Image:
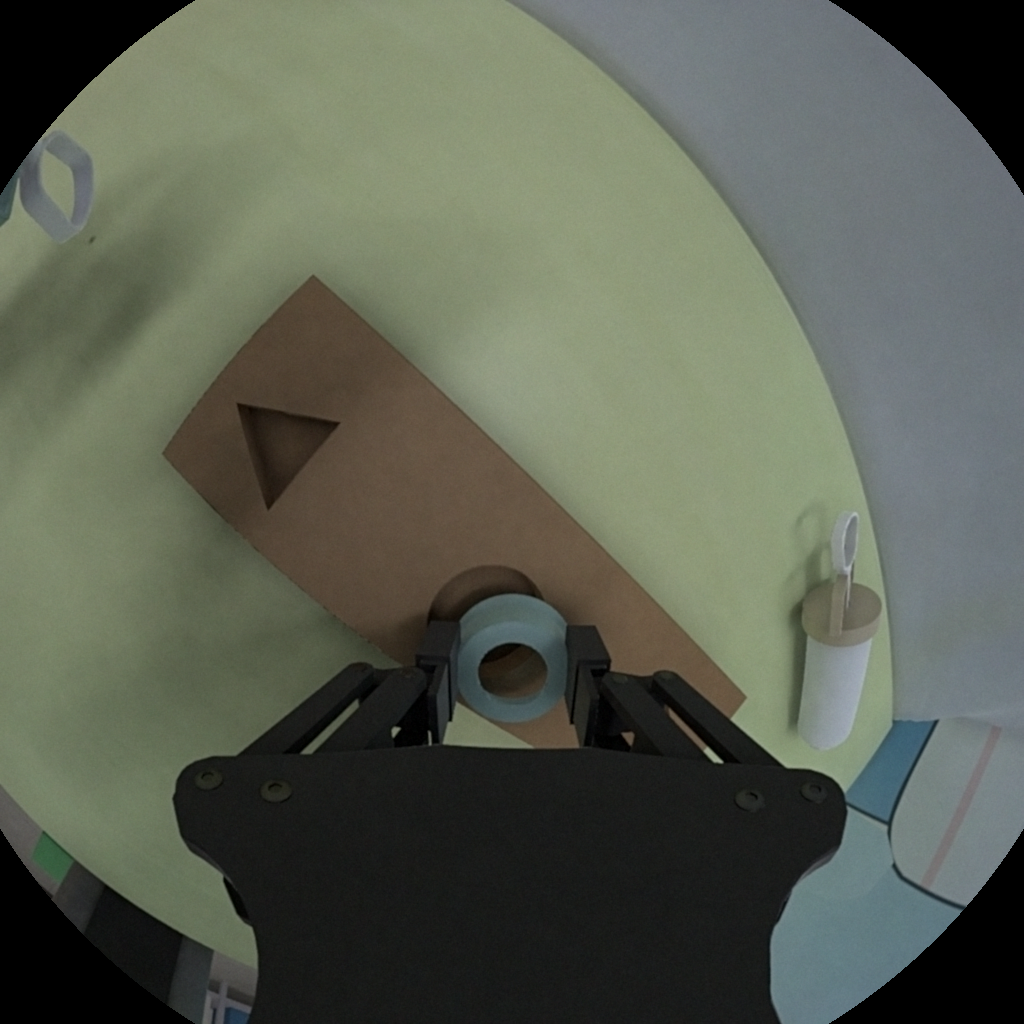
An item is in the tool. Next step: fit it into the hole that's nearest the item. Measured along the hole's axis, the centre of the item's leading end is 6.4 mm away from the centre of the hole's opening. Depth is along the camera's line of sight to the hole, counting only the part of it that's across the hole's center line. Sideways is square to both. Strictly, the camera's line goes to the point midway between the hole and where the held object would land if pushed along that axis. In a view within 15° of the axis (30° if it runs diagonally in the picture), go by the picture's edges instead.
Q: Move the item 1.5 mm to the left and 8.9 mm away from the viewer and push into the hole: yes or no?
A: No. That move goes the wrong way. Tilt the item's rear end 11.1 deg to the right and 11.4 deg away from the viewer, pivoting on its leading end. Move the item 1.5 mm to the left and 8.9 mm toward the viewer. Then push it straight in.

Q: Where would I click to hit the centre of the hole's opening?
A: [488, 624]

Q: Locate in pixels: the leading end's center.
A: [512, 652]

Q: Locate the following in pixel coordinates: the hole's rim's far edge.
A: [515, 668]

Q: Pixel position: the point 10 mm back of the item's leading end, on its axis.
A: [512, 666]

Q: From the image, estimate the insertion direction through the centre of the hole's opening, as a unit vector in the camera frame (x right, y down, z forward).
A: [-0.27, -0.12, 0.96]

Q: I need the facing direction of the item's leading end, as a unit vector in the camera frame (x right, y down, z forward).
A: [-0.01, -0.04, 1.00]

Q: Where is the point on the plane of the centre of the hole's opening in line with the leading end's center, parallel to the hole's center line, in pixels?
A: [506, 643]

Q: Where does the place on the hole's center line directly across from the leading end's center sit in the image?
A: [493, 632]
